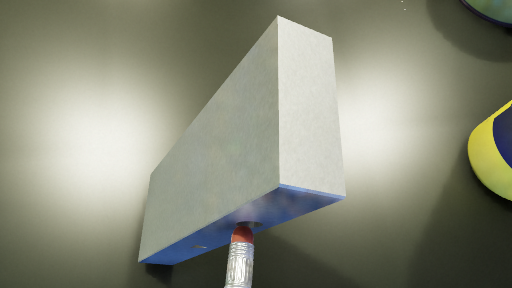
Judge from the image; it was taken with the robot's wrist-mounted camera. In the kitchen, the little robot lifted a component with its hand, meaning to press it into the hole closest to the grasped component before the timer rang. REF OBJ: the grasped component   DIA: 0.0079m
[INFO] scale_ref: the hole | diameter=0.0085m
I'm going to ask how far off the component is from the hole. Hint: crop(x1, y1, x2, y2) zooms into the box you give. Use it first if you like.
crop(190, 188, 290, 288)
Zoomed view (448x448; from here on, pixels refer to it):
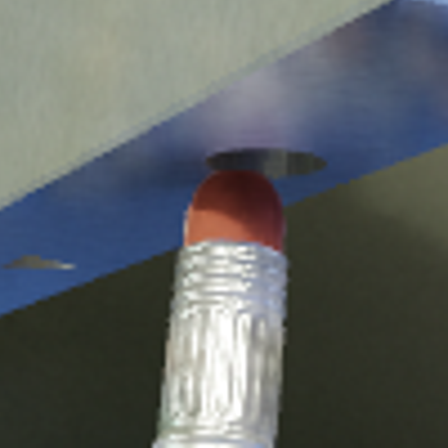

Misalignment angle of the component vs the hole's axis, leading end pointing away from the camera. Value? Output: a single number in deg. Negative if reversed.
11

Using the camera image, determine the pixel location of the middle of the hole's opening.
(265, 163)

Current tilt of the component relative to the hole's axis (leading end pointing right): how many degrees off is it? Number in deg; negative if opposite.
3

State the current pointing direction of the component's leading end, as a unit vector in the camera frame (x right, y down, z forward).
[0.06, -0.80, 0.60]

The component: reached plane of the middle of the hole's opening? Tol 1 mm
yes

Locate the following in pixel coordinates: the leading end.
(239, 175)

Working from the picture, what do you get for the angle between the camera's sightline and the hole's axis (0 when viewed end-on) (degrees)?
77

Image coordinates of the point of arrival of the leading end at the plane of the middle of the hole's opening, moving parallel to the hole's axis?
(240, 164)

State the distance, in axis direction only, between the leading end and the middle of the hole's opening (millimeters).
0.7

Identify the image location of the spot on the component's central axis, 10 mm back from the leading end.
(227, 317)

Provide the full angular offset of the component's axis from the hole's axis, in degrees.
12
